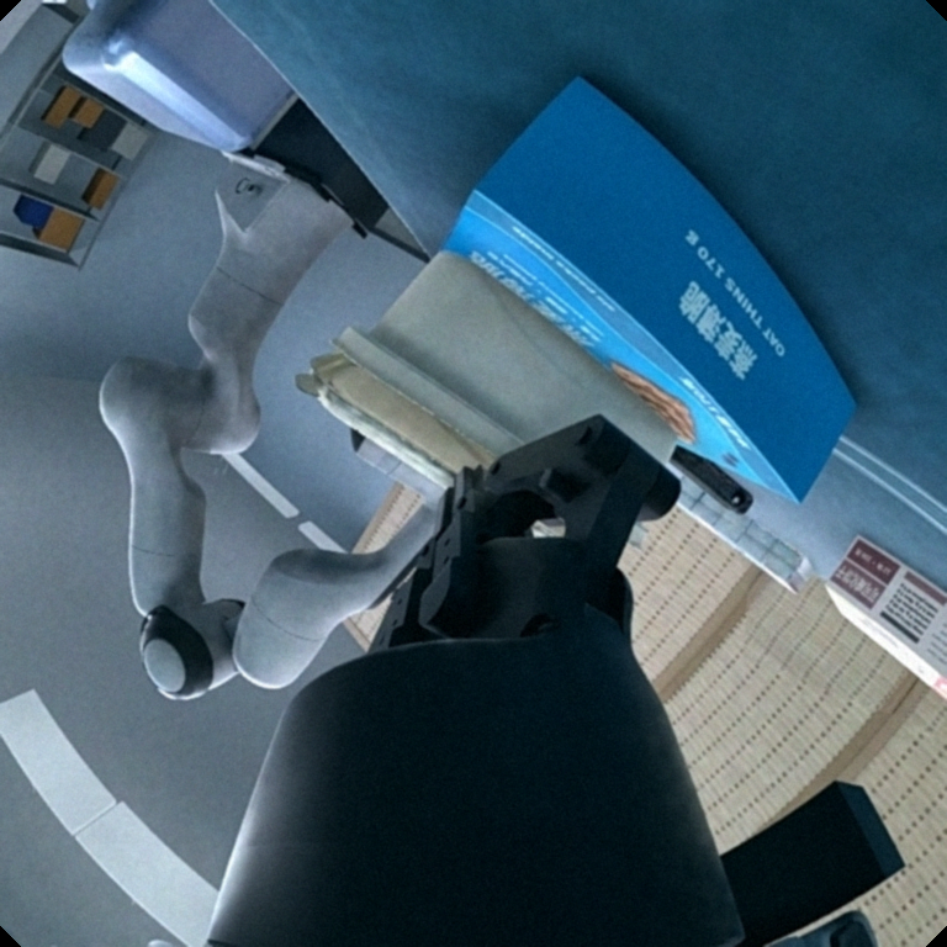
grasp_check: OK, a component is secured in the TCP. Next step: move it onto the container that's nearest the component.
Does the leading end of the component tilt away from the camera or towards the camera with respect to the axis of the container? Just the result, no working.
Towards

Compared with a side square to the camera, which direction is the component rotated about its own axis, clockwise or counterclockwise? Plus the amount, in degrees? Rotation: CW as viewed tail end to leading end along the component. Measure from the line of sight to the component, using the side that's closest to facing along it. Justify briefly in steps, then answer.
Across its leading end, its midline runs from (334, 349) to (598, 527)
Square to the camera, that would run from (345, 348) to (604, 539)
So it's rolled about 11° clockwise
So: Clockwise, 11°

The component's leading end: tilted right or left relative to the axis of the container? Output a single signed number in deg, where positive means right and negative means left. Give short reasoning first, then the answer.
Leading end at (475, 443)
10 mm back along its center line: (465, 457)
If it were straight, that would be at (465, 457)
The difference has a component of 0.3 px left
At about 1.8 px/mm, that's 0.3 / 1.8 = 0.2 mm
Its tail end leans asin(0.2 / 10) = 1° that way, so its leading end points right
So: 1

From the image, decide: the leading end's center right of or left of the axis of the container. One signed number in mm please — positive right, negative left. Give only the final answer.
-3.8

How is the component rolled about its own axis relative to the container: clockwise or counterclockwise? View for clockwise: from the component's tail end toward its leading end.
Counterclockwise

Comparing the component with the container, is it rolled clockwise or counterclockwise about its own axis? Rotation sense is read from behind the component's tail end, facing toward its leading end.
Counterclockwise

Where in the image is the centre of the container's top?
(488, 436)

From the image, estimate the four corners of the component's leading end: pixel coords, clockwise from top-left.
(292, 361), (360, 342), (573, 488), (633, 585)

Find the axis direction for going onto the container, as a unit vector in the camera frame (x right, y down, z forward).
[0.58, -0.80, -0.16]

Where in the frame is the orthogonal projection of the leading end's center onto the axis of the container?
(479, 450)

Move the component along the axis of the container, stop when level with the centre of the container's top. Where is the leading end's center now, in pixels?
(484, 430)

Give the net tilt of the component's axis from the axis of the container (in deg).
6°
